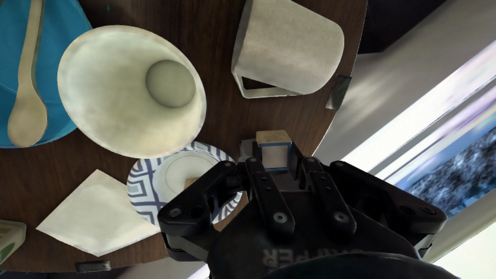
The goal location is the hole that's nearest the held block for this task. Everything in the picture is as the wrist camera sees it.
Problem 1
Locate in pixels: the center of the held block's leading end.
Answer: (272, 163)
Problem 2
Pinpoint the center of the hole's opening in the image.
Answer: (271, 164)
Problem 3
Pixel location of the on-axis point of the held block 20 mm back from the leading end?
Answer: (272, 145)
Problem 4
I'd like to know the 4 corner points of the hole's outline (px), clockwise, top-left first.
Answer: (255, 157), (280, 153), (290, 172), (262, 178)
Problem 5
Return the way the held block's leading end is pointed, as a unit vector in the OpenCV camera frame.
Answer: [0.04, 0.92, 0.40]
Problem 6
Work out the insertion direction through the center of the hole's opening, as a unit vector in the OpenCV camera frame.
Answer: [0.05, 0.78, 0.63]
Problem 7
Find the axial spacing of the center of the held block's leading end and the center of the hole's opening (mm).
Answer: 22.9 mm
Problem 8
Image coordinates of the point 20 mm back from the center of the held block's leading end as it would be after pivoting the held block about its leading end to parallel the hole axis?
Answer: (273, 148)
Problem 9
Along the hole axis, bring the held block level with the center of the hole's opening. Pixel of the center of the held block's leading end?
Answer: (271, 177)
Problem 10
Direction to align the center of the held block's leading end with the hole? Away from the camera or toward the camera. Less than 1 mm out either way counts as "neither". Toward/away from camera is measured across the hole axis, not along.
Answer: away
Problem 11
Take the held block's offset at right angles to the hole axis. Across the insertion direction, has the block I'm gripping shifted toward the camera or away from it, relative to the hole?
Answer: It has shifted toward the camera.
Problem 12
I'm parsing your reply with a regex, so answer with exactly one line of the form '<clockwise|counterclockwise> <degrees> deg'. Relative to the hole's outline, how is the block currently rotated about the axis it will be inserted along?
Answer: clockwise 9.3 deg
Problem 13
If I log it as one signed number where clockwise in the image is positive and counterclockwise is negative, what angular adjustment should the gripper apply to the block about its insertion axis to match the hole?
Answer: -9.3°
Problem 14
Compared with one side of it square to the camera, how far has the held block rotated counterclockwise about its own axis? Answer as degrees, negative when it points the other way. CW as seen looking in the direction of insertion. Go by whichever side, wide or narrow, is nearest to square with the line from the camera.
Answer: 9.5
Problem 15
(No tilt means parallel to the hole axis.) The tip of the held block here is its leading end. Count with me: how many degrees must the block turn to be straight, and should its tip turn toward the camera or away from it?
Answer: 15.5 degrees, away from the camera.
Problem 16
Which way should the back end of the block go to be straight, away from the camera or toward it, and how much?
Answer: Toward the camera, 15.5 degrees.
